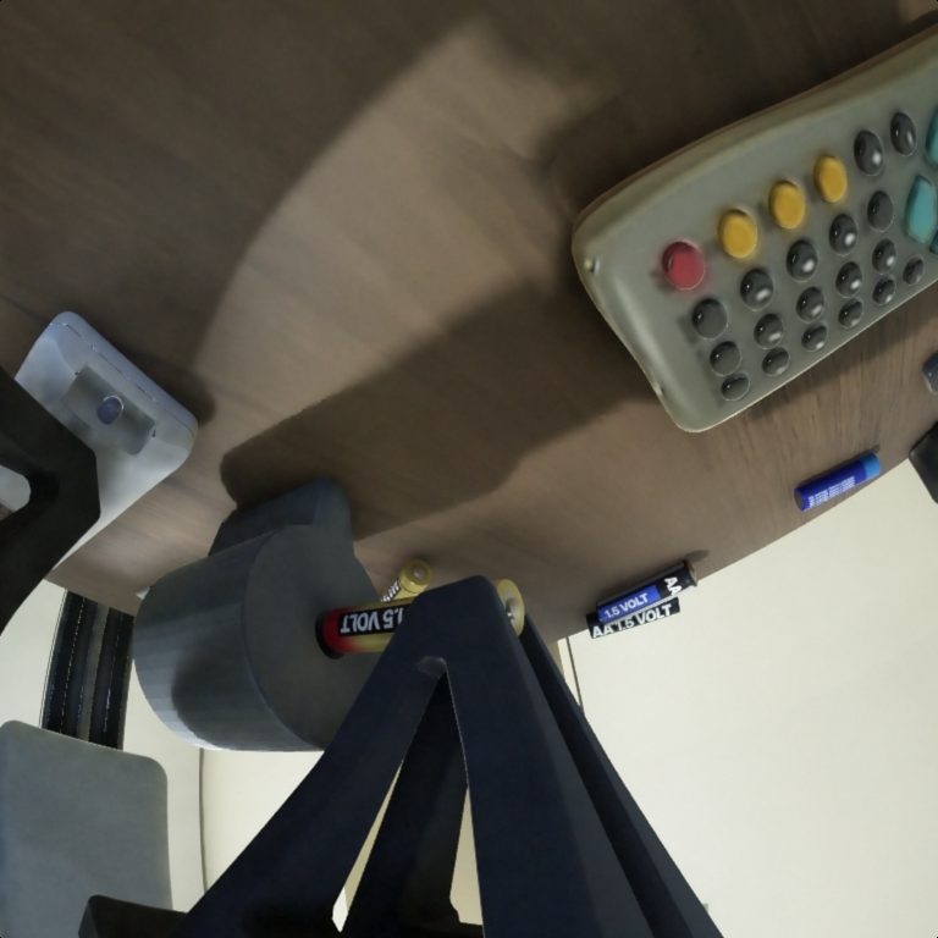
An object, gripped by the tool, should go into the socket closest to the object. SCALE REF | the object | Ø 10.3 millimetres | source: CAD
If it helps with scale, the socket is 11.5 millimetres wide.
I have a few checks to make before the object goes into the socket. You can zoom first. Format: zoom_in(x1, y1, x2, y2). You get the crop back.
zoom_in(290, 540, 430, 680)
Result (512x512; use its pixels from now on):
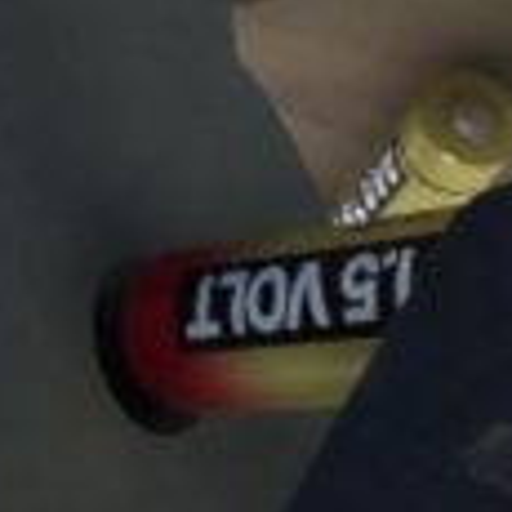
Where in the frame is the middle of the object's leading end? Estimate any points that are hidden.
(183, 331)
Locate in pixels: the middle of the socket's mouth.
(154, 344)
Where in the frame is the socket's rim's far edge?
(207, 332)
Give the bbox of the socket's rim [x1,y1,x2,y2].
[92, 252, 212, 436]
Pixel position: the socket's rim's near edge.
(96, 357)
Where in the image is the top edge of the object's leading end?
(168, 249)
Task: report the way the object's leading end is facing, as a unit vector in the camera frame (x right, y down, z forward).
[-0.83, 0.29, 0.48]
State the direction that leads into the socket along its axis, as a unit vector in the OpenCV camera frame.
[-0.91, 0.34, 0.25]
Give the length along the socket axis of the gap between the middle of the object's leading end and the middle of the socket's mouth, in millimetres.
1 mm
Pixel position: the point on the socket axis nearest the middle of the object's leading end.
(167, 341)
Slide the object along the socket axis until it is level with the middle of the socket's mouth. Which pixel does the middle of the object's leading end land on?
(170, 334)
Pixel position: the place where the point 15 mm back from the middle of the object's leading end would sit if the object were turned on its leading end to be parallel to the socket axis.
(388, 282)
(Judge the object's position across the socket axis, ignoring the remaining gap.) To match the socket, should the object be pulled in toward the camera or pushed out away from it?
Pulled in
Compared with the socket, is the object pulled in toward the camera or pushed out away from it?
Pushed out
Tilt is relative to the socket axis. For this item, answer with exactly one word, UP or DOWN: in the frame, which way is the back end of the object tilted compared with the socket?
DOWN
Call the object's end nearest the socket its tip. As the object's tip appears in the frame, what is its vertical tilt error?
Tip tilted up
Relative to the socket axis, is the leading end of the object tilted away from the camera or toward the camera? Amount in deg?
Away, 13.3 deg
